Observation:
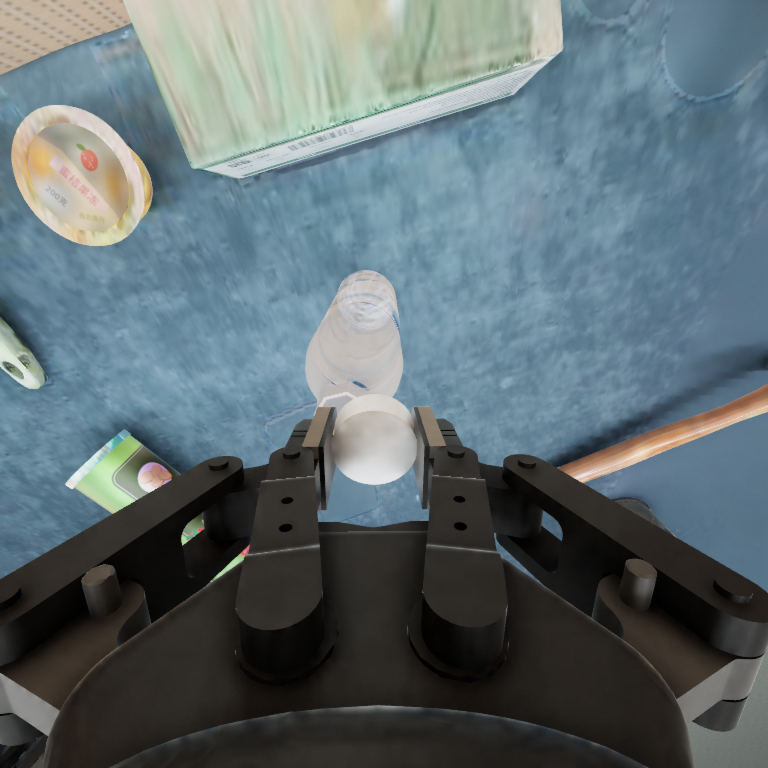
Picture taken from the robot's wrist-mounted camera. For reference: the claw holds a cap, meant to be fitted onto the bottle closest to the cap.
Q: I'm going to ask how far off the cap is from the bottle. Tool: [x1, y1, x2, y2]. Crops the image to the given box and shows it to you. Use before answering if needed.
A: [270, 300, 490, 520]
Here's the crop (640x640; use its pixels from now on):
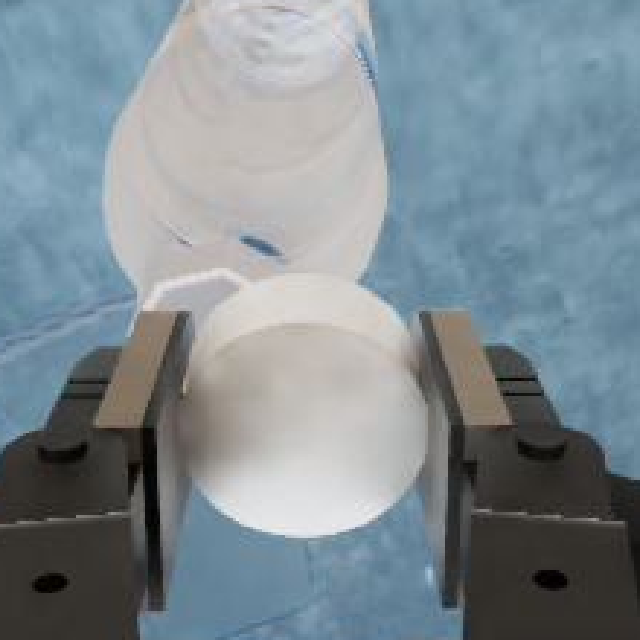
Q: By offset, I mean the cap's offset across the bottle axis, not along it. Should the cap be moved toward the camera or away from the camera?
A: away from the camera
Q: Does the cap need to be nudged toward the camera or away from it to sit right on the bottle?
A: Away from it
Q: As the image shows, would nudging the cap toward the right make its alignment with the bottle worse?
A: Yes
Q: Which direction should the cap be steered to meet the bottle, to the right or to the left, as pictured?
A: It should be steered to the left.
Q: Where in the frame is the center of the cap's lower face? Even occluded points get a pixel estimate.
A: (303, 379)
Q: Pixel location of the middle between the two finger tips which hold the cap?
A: (304, 397)
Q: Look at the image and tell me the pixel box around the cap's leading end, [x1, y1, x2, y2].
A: [187, 274, 419, 475]
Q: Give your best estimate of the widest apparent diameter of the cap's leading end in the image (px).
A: 233 px
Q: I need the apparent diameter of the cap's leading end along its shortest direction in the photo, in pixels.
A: 202 px
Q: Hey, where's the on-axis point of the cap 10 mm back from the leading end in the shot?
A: (303, 420)
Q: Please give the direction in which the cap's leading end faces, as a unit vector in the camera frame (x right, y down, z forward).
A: [-0.02, -0.40, 0.91]
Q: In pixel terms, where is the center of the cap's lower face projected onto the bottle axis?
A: (205, 398)
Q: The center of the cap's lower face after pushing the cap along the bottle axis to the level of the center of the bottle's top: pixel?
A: (306, 328)
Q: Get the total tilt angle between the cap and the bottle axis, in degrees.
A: 1°
